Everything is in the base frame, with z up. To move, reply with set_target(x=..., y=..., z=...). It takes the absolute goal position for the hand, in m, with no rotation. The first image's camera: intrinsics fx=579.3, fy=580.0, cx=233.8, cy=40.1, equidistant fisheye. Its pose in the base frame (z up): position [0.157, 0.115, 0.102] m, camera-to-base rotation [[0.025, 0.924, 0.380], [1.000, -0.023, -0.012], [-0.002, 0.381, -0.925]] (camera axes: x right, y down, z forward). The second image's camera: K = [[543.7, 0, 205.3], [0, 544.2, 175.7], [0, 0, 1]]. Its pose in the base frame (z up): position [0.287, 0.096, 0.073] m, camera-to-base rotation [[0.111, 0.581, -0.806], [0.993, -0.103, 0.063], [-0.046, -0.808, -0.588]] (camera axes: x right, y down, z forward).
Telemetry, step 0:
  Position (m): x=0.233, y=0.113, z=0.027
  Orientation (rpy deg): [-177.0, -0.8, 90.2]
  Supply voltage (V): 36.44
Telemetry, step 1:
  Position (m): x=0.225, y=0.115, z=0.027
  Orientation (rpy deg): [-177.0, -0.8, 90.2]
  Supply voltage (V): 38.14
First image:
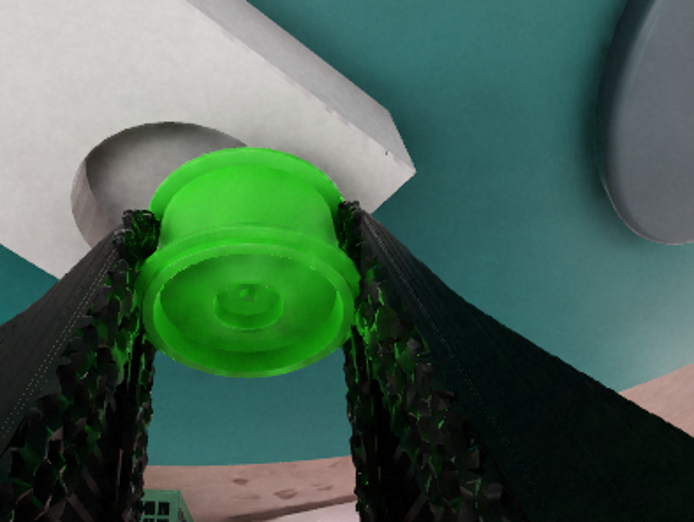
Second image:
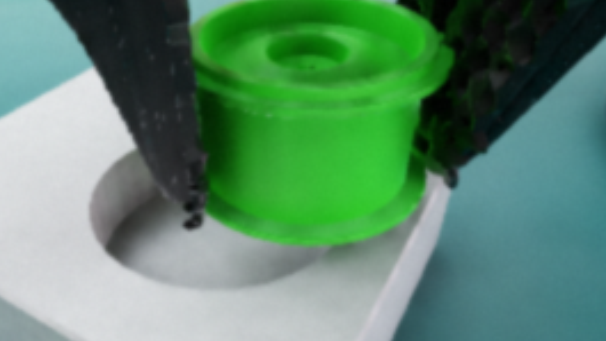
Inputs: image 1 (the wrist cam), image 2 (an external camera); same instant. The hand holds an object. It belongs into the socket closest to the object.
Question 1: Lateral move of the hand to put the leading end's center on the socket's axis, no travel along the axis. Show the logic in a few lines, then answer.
Now at x=0.225, y=0.115, z=0.027
Move by x=0.000, y=-0.012, z=0.000
x: 0.225 + 0.000 = 0.225
y: 0.115 - 0.012 = 0.103
z: 0.027 + 0.000 = 0.027
Final answer: set_target(x=0.225, y=0.103, z=0.027)

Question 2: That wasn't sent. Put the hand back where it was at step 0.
set_target(x=0.233, y=0.113, z=0.027)
